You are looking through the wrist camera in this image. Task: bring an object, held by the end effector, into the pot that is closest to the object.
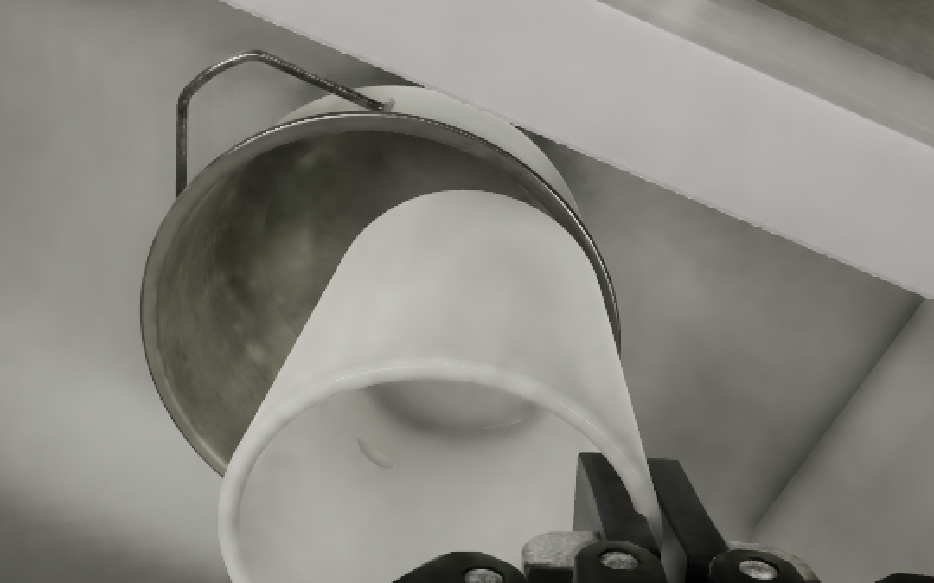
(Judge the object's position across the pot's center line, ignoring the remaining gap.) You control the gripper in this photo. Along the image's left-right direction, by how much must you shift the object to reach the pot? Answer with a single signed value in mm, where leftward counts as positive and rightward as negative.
+20 mm

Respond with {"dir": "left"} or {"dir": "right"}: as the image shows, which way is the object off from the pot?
{"dir": "right"}

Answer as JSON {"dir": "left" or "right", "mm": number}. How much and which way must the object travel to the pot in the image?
{"dir": "left", "mm": 20}

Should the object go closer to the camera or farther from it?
Farther

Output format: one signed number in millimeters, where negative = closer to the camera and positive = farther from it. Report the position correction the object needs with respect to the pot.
17
